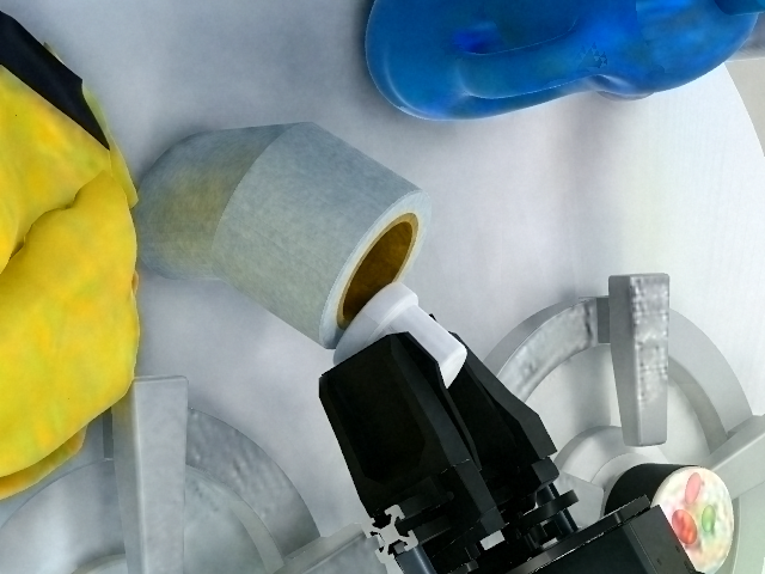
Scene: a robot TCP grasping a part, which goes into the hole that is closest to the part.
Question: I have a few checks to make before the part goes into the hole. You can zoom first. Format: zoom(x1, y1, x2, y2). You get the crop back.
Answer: zoom(240, 180, 540, 480)
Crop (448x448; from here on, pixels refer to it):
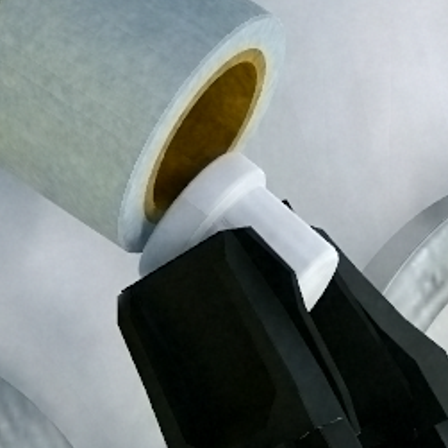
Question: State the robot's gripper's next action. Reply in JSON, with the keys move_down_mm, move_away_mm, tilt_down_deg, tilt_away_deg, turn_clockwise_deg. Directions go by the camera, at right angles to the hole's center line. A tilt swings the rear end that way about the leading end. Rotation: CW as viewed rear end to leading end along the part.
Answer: {"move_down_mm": -11.8, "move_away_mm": -8.1, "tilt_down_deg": -5, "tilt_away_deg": -3, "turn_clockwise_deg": 0}
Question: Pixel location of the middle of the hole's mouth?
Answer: [205, 136]
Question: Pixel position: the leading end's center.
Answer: [188, 213]
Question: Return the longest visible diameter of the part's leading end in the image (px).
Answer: 159 px
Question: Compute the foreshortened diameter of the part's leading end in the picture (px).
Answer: 38 px
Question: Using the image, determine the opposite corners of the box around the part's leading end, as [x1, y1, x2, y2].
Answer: [136, 149, 238, 277]
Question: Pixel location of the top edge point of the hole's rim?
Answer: [252, 63]
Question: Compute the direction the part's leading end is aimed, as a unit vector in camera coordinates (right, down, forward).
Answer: [-0.76, -0.60, 0.25]
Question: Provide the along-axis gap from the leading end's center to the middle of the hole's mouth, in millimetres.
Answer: 2 mm
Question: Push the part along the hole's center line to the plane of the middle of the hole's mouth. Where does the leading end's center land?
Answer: [178, 207]
